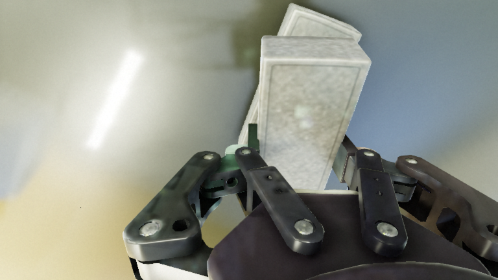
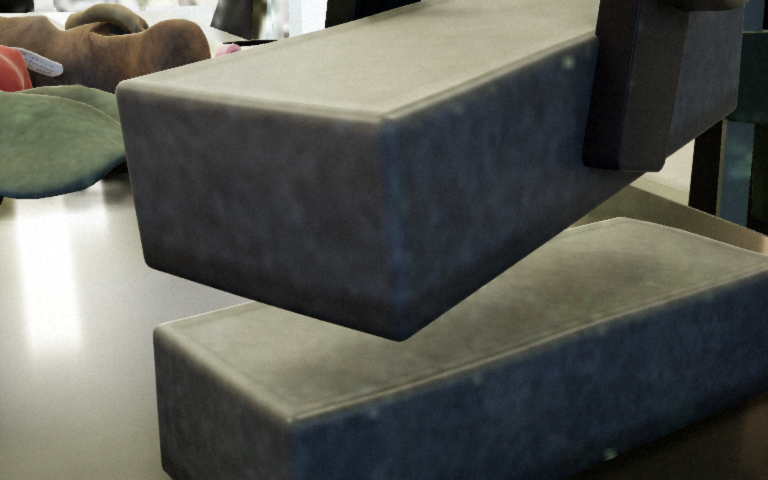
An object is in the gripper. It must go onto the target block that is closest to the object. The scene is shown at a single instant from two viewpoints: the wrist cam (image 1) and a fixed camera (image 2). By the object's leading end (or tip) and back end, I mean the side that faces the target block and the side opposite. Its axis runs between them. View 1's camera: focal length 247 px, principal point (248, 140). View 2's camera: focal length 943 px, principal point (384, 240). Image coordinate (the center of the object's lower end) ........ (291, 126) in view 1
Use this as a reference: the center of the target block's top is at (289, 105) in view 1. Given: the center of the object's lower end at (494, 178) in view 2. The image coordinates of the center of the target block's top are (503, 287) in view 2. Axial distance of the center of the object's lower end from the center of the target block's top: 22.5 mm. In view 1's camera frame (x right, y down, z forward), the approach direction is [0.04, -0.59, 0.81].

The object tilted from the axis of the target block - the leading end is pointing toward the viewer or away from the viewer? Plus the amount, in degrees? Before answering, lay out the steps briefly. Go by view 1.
If it were straight, the object would be seen about 33° from end-on
It's seen about 40° from end-on
Its back end leans 40 - 33 = 7° away from the viewer, so its leading end points toward the viewer
Answer: Toward, 7°
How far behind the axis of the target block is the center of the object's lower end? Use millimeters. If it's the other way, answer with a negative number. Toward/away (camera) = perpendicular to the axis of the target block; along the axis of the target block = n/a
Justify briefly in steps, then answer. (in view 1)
View 1: leading end at (291, 126), target block at (289, 105)
View 2: leading end at (494, 178), target block at (503, 287)
Let g be the gap along the axis, d the offset away from view 1's camera, and s the offset to the right in view 1
s ≈ -1.2 mm
In view 1 it looks 14.4 mm out along the axis: 0.48 g + 0.88 d + 0.01 s = 14.4
In view 2 it looks 20.2 mm out along the axis: 0.95 g - 0.3 d - 0.07 s = 20.2
Solving: g = 22.5 mm, d = 4.1 mm
Answer: 4.1
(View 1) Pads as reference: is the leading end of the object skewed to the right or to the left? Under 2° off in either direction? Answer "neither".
neither
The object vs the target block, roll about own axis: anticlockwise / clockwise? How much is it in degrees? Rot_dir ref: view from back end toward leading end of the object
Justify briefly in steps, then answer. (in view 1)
Across its leading end, its midline runs from (256, 125) to (326, 127)
Matched to the target block, that would run from (258, 117) to (322, 134)
So it's rolled about 17° anticlockwise
Answer: Anticlockwise, 17°
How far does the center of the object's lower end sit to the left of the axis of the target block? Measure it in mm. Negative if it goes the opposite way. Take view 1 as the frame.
1.2
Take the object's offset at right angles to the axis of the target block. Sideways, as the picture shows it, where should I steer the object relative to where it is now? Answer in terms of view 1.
Further right
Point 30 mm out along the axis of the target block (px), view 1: (293, 126)
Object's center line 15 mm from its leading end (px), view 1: (294, 140)
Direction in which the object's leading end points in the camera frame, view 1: [0.02, -0.68, 0.73]
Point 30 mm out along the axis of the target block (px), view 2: (506, 134)
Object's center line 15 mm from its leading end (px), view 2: (492, 98)
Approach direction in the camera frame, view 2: [0.01, 0.96, 0.26]
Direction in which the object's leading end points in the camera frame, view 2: [0.06, 0.93, 0.37]
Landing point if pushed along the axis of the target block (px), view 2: (491, 293)
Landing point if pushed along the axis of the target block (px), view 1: (288, 110)
